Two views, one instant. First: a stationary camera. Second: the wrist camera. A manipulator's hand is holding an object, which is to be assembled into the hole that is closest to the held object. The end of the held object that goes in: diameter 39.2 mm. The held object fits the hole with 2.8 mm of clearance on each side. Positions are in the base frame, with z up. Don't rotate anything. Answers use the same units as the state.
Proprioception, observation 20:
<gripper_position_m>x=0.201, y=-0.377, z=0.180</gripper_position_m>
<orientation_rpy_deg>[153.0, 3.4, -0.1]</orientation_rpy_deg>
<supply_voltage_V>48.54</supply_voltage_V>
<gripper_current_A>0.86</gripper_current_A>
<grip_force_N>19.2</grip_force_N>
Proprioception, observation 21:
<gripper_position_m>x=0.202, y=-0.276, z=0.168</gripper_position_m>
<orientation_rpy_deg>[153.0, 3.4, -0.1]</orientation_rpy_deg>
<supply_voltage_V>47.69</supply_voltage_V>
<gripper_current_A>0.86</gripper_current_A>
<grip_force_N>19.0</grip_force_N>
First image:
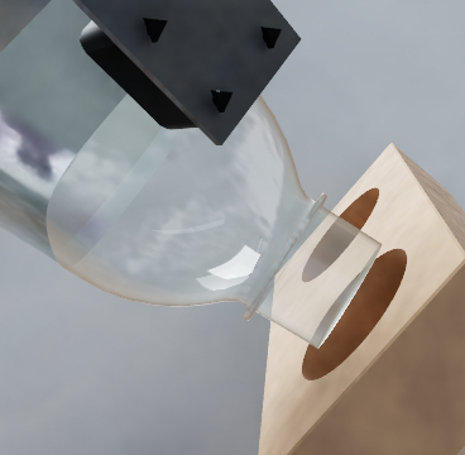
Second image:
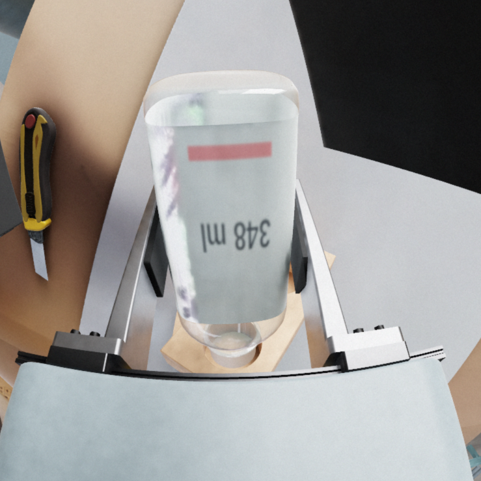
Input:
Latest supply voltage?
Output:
47.69 V
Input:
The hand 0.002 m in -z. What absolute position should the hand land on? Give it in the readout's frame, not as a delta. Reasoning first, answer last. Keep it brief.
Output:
Now at x=0.202, y=-0.276, z=0.168
Move by x=0.000, y=0.000, z=-0.002
x: 0.202 + 0.000 = 0.202
y: -0.276 + 0.000 = -0.276
z: 0.168 - 0.002 = 0.166
=> x=0.202, y=-0.276, z=0.166
